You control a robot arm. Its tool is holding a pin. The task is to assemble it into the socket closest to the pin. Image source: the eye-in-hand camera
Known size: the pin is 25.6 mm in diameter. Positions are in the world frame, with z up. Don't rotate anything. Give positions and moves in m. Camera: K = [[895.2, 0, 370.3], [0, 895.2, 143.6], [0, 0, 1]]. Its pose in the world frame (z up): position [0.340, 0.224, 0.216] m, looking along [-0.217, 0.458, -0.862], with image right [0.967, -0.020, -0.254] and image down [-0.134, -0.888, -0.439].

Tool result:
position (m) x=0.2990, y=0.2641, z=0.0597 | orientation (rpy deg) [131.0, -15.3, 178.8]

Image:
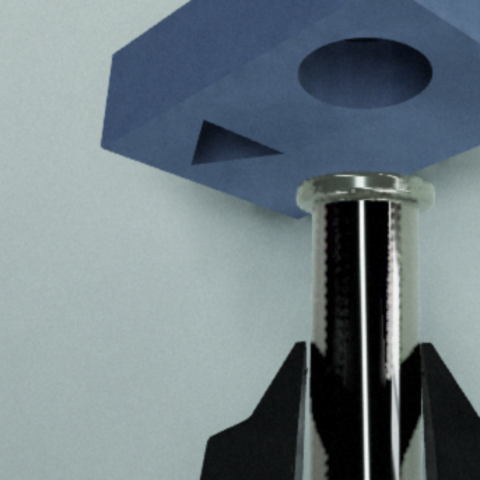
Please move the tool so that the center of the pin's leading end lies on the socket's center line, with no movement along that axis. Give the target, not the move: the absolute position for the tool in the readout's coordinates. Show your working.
Now at x=0.2990, y=0.2641, z=0.0597
Move by x=-0.0001, y=0.0000, z=-0.0019
x: 0.2990 - 0.0001 = 0.2989
y: 0.2641 + 0.0000 = 0.2641
z: 0.0597 - 0.0019 = 0.0578
=> x=0.2989, y=0.2641, z=0.0578

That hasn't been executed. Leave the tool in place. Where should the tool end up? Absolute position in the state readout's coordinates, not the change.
x=0.2990, y=0.2641, z=0.0597
